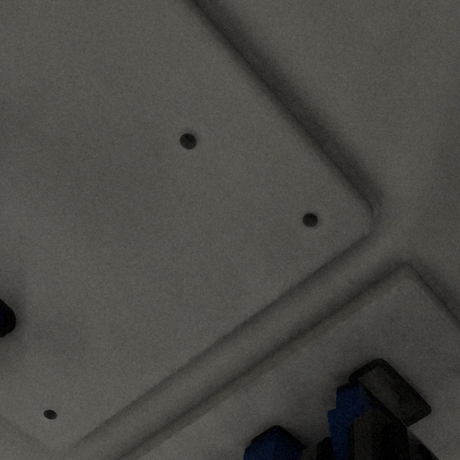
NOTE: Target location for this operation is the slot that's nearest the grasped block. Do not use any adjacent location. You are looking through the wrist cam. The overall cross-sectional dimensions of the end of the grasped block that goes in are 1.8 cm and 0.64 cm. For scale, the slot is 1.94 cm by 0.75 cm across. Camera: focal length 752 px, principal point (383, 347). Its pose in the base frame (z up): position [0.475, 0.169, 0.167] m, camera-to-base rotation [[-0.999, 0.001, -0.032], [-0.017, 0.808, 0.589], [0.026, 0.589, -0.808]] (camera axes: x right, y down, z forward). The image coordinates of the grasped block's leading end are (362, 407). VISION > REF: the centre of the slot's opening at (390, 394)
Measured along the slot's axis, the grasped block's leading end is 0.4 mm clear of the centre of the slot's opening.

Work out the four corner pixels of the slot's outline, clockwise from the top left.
(356, 379), (379, 365), (424, 409), (401, 423)
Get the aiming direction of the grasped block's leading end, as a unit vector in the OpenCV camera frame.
[-0.03, -0.59, 0.80]
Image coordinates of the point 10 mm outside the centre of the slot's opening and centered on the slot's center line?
(392, 420)
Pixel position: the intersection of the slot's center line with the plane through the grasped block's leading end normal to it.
(390, 395)
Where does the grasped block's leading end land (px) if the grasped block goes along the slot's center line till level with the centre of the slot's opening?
(362, 406)
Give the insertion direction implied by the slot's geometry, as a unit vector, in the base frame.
[0.00, 0.00, -1.00]
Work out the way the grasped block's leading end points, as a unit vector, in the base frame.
[0.01, -0.01, -1.00]
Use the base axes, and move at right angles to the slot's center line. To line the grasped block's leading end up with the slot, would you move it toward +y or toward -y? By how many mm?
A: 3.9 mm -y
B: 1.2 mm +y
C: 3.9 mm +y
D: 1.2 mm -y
A
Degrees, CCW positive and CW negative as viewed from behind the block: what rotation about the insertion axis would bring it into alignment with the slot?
14°
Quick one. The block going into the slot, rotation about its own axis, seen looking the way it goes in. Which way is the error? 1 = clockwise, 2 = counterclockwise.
1
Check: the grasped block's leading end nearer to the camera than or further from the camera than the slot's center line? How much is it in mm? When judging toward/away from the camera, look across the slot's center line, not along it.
3.7 mm further
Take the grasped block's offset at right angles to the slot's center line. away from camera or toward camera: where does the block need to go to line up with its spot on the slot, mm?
toward camera, 3.7 mm
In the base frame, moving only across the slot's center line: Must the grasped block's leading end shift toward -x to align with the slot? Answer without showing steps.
yes
